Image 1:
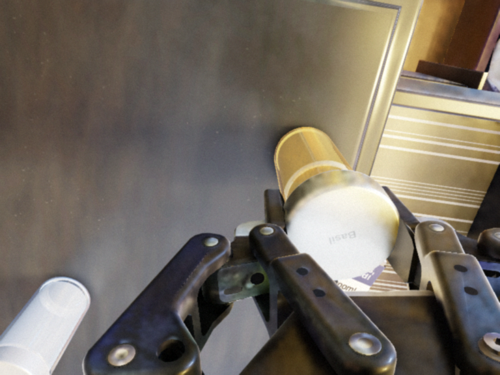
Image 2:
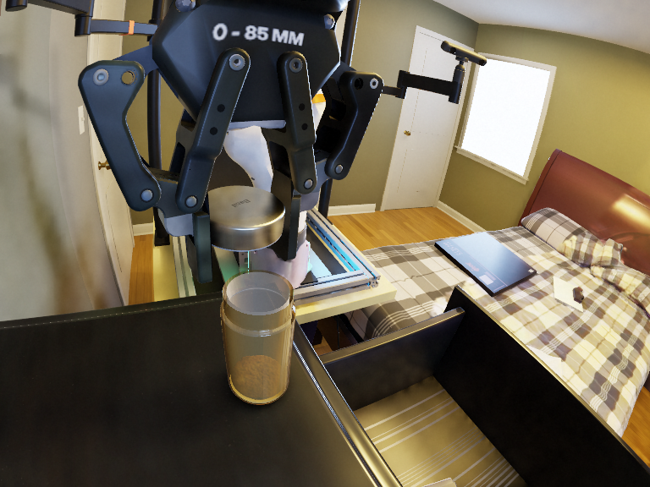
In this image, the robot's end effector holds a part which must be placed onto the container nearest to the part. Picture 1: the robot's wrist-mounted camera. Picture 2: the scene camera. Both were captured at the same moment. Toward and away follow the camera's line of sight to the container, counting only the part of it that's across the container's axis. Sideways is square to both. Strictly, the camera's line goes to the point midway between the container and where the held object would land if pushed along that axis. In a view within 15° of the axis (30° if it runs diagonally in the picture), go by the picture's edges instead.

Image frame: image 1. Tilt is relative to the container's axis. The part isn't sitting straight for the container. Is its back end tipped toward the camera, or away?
Away
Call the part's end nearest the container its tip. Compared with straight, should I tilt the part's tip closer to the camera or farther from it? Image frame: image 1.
Farther from the camera.
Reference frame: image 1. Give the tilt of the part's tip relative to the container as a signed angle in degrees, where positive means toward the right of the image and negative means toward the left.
+2°
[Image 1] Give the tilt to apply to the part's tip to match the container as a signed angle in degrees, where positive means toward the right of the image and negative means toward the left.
-2°
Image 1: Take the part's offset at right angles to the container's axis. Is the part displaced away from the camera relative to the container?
No
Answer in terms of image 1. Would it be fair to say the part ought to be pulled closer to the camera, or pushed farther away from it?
pushed
